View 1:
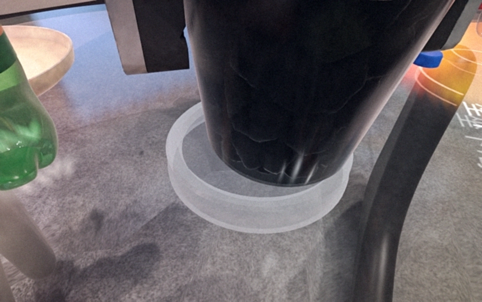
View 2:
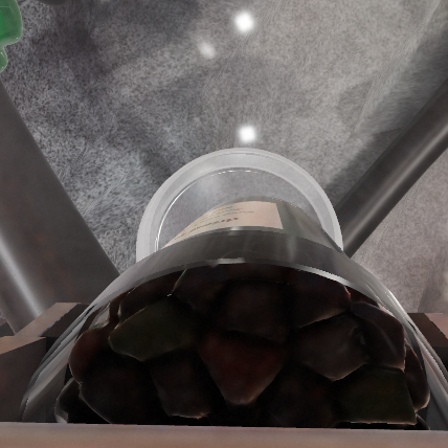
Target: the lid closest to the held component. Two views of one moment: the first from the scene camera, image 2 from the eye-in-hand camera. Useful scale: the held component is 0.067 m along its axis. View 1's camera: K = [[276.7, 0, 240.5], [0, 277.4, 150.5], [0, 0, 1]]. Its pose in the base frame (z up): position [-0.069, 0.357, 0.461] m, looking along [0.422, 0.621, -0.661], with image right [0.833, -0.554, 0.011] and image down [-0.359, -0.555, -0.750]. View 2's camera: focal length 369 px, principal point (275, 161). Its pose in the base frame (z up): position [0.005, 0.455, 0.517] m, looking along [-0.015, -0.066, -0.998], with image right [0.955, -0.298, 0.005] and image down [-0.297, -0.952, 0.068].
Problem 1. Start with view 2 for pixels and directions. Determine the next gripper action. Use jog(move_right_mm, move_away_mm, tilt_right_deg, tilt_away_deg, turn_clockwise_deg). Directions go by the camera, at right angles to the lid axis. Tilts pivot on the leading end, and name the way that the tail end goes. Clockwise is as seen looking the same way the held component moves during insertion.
jog(-6.5, -3.1, -2, -4, 0)
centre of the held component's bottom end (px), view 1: (278, 133)
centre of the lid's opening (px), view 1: (258, 134)
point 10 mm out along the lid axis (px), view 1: (260, 112)
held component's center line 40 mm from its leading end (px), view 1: (300, 18)
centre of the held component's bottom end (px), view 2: (256, 271)
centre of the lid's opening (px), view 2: (239, 255)
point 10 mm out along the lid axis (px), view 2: (236, 265)
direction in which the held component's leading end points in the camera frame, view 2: [-0.02, -0.14, 0.99]
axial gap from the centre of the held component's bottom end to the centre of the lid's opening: 2.9 mm
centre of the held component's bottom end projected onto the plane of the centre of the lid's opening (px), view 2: (257, 268)
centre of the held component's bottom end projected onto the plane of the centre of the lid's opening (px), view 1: (277, 139)
